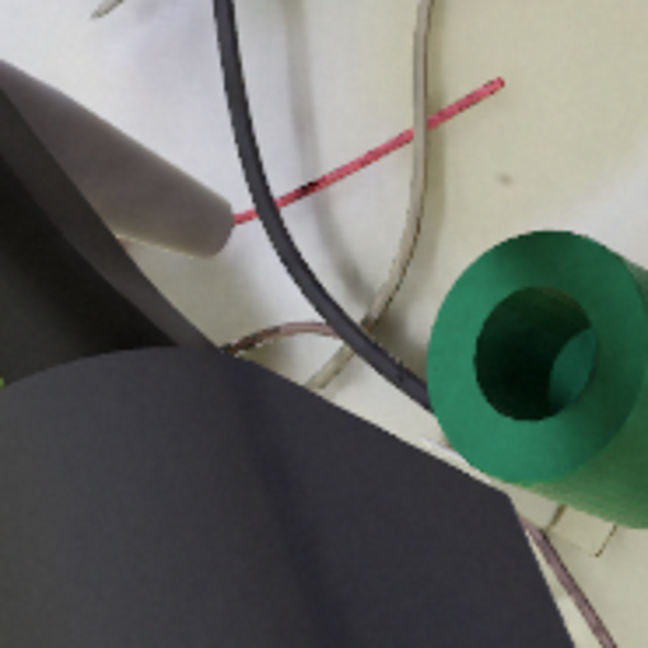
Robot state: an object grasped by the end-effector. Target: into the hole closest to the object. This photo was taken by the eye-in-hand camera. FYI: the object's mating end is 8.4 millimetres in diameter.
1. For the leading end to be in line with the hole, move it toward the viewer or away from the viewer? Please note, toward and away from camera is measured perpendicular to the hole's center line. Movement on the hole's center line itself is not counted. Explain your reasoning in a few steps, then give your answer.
Leading end at [208, 227], hole at [533, 352]
Gap along the axis ≈ 46.5 mm
Pushed straight in, it lands at [484, 354]
Its miss has a component of 44.5 px away from the viewer
Scale that way ≈ 8.23 px/mm
Offset = 44.5 / 8.23 = 5.4 mm
So: toward
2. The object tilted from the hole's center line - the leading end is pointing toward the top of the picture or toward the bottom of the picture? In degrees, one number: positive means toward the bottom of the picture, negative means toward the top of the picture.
0
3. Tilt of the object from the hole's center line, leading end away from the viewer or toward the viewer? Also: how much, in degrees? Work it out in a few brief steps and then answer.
If it were straight, the object would be seen about 43° from end-on
It's seen about 39° from end-on
Its rear end leans 43 - 39 = 4° toward the viewer, so its leading end points away from the viewer
So: away, 4°
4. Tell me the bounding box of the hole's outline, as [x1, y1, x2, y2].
[474, 285, 593, 421]
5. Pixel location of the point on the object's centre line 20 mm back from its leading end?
[66, 162]
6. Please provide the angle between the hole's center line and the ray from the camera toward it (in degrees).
33°
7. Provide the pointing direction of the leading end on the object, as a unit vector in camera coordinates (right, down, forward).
[0.56, 0.37, 0.74]
